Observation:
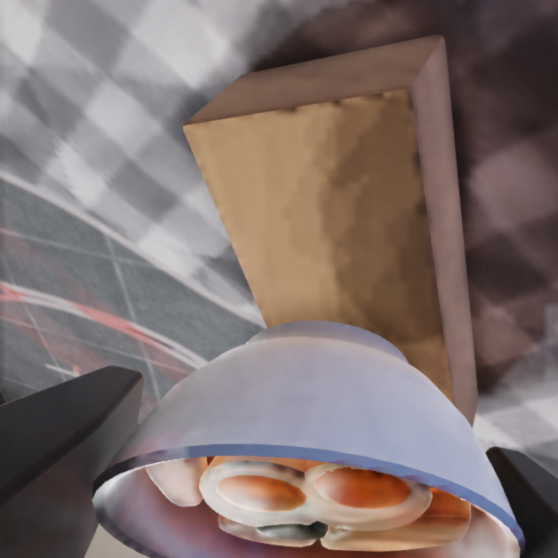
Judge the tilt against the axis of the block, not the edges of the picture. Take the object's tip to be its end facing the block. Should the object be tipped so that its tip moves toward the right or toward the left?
Its tip should move toward the right.
